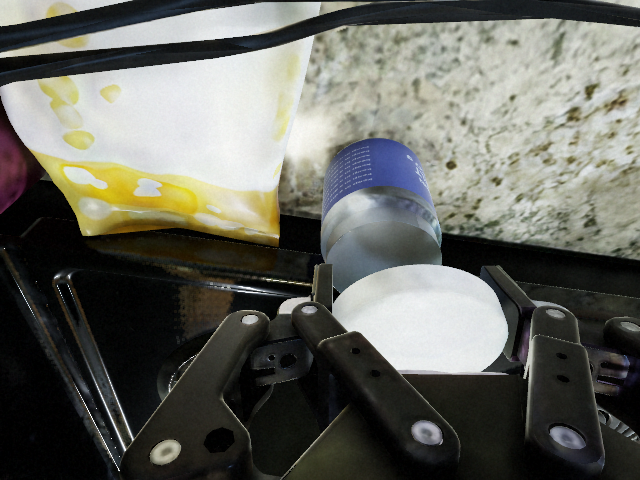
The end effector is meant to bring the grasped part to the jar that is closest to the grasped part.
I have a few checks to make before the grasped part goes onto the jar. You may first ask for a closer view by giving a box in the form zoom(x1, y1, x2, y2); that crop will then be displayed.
zoom(260, 110, 610, 460)
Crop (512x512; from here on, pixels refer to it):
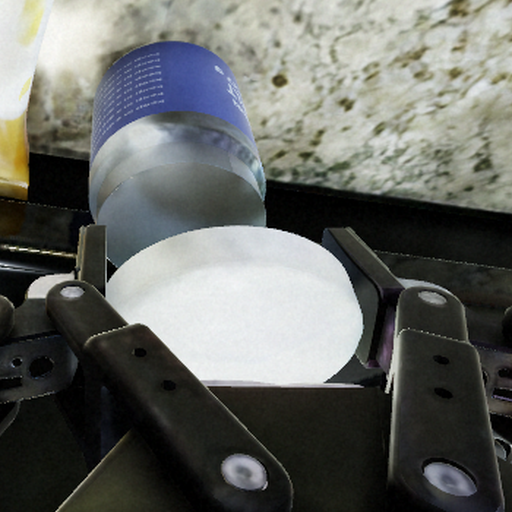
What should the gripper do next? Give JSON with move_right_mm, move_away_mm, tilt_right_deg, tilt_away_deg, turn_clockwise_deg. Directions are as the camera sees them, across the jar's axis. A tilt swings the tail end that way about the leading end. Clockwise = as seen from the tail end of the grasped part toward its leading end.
{"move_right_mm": -8.3, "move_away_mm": 11.4, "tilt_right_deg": 0, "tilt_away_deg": -1, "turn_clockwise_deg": 0}
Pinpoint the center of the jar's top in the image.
(180, 230)
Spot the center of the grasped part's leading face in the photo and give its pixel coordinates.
(221, 312)
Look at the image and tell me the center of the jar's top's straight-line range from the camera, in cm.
19.4 cm
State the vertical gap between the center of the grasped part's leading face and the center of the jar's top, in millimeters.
44.3 mm
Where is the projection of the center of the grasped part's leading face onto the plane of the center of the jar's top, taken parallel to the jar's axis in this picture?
(200, 202)
